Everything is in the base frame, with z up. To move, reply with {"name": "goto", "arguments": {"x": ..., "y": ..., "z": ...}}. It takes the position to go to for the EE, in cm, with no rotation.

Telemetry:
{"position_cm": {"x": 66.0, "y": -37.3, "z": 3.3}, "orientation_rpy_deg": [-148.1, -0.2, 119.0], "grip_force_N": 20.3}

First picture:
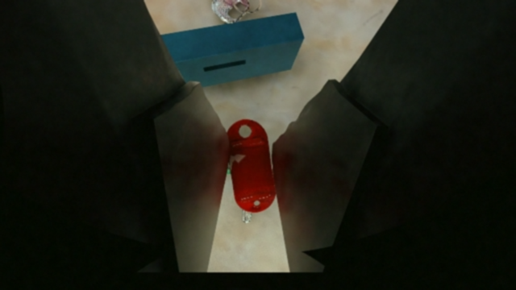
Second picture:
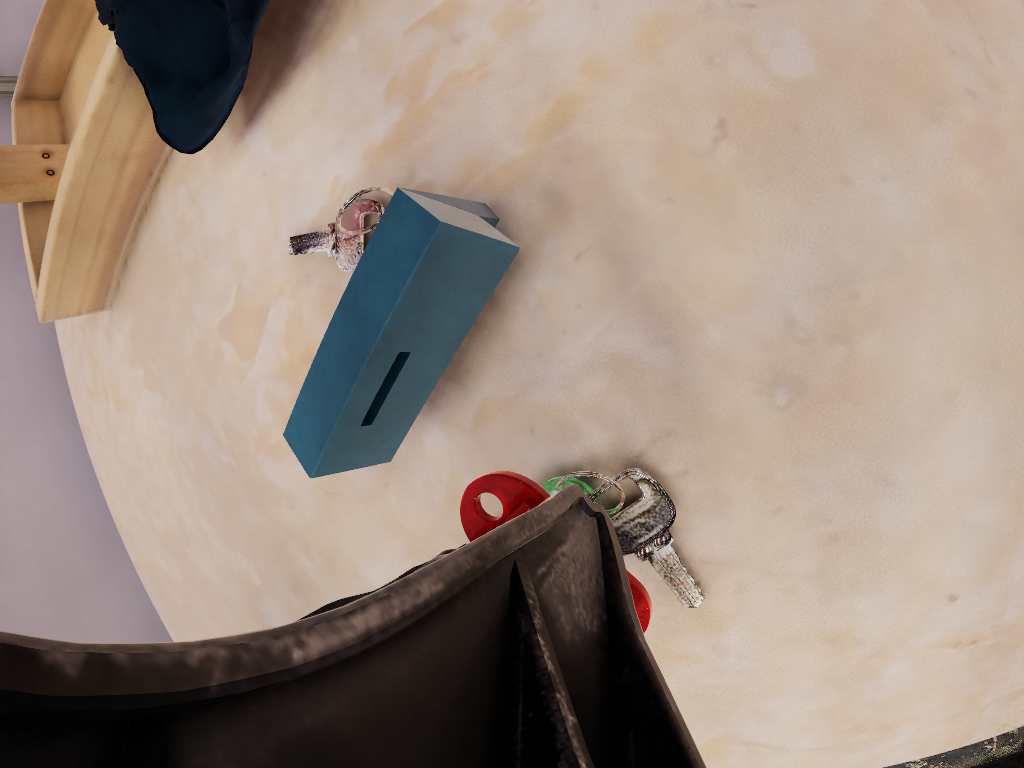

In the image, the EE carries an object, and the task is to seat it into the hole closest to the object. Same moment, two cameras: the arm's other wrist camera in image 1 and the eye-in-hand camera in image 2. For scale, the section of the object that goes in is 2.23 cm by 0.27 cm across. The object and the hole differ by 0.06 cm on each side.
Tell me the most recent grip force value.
20.3 N
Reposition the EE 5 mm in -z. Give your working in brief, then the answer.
Now at {"x": 66.0, "y": -37.3, "z": 3.3}
Move by {"x": 0.0, "y": 0.0, "z": -0.5}
x: 66.0 + 0.0 = 66.0
y: -37.3 + 0.0 = -37.3
z: 3.3 - 0.5 = 2.8
So: {"name": "goto", "arguments": {"x": 66.0, "y": -37.3, "z": 2.8}}
